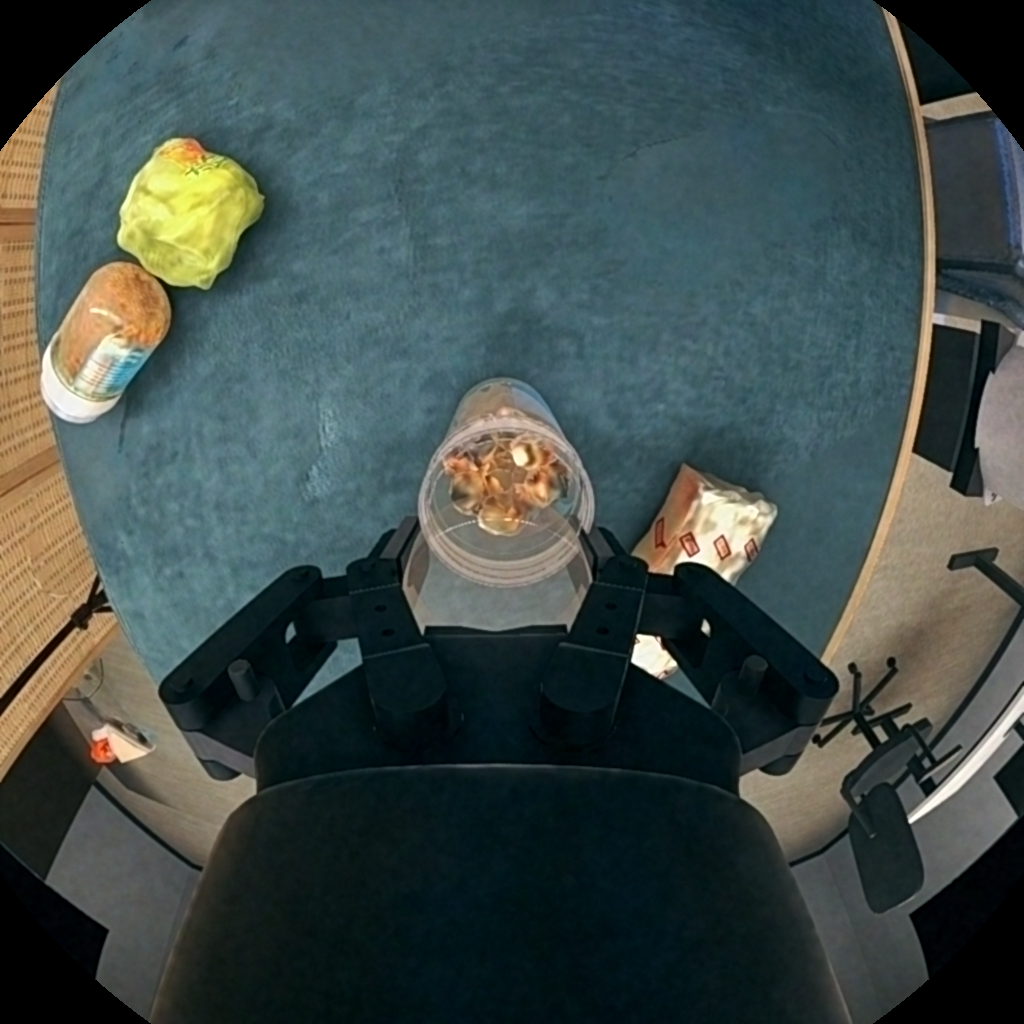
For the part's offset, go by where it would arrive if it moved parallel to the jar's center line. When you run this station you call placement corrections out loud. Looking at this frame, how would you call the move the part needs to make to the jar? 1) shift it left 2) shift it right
2
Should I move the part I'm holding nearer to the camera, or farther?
I should move it nearer.
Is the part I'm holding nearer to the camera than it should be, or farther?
It's farther than it should be.
